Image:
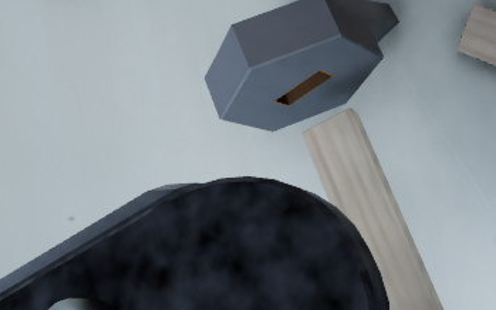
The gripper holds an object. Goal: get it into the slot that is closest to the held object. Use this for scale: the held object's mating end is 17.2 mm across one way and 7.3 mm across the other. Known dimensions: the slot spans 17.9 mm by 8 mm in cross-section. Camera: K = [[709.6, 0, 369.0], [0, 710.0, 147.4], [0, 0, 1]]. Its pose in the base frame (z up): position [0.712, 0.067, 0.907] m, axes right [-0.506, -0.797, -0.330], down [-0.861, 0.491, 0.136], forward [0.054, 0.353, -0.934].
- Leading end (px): (329, 122)
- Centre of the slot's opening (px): (303, 88)
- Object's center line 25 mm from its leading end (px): (360, 195)
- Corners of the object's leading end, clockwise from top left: (300, 132), (350, 106), (357, 112), (309, 138)
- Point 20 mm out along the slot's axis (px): (327, 143)

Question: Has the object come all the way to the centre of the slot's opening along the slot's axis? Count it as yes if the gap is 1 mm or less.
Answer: No
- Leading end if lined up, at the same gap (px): (321, 129)
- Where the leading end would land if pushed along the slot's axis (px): (311, 82)
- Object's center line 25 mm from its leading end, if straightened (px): (361, 195)

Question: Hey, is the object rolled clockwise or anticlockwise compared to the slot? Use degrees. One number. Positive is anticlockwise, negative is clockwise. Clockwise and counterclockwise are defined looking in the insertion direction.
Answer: -11.3

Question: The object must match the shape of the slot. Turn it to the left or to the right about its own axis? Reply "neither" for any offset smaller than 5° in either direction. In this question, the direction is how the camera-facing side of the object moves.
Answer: Left

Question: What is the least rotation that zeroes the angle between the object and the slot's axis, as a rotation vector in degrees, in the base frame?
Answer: [0, 0, 0]

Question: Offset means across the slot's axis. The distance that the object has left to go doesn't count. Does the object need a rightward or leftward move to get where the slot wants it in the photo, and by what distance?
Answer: Leftward, 3.2 mm

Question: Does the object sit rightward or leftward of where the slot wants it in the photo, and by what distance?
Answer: Rightward, 3.2 mm

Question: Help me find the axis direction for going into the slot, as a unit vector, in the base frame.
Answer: [0.96, 0.00, -0.29]

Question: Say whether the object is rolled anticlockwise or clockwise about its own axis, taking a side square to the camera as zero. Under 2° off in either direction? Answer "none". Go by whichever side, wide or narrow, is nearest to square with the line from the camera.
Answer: Anticlockwise

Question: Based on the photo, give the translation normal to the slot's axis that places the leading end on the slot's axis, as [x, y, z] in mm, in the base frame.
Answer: [-0.2, 3.7, -0.5]
